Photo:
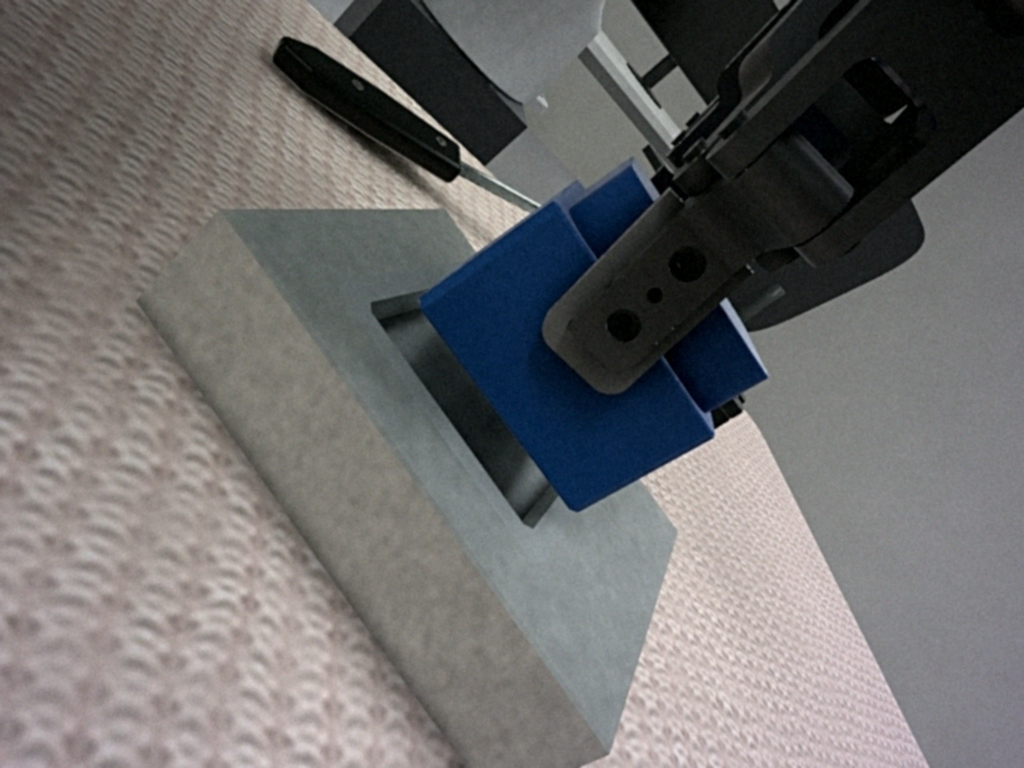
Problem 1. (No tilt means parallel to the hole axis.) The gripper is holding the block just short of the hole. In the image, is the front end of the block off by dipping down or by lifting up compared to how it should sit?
up

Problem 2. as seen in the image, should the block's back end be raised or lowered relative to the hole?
it should be raised.

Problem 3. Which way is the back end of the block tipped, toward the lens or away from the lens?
Away from the lens
